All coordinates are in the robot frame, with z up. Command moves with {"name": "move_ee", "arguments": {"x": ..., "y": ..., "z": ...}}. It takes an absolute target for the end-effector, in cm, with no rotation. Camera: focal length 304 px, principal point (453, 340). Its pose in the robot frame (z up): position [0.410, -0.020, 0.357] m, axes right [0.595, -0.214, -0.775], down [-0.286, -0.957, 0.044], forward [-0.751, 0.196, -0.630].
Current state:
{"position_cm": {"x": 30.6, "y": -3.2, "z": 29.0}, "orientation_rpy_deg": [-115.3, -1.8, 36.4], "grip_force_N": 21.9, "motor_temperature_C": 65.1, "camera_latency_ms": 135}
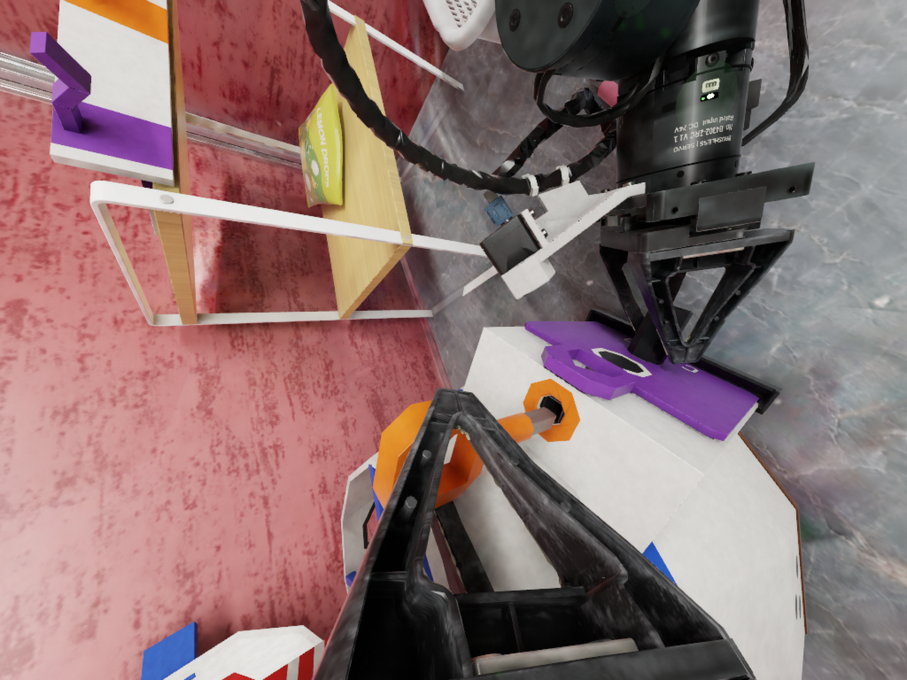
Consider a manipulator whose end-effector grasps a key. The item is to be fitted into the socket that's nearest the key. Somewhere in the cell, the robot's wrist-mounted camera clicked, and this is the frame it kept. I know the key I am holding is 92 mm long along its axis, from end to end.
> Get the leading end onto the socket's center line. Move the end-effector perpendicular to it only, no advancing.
{"name": "move_ee", "arguments": {"x": 30.3, "y": -2.9, "z": 29.0}}
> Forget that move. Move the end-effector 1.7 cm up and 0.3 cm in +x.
{"name": "move_ee", "arguments": {"x": 30.9, "y": -3.2, "z": 30.7}}
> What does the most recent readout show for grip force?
21.9 N
